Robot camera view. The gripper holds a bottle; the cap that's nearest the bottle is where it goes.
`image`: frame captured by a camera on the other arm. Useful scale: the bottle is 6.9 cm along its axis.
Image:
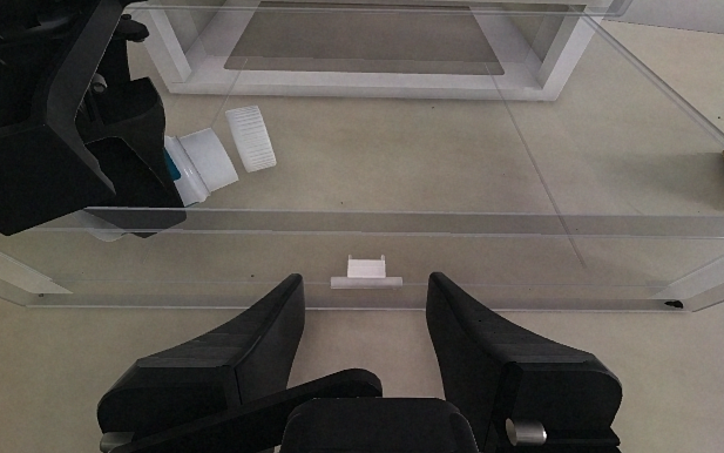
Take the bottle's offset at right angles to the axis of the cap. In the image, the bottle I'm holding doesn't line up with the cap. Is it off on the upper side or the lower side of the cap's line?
lower

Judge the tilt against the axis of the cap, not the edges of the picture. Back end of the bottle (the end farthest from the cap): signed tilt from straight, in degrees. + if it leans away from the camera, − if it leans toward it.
-11°

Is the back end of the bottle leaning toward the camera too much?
Yes

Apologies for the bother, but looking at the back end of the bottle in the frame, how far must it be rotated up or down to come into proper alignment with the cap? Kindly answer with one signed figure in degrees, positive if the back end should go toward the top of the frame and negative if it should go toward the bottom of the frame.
+7°
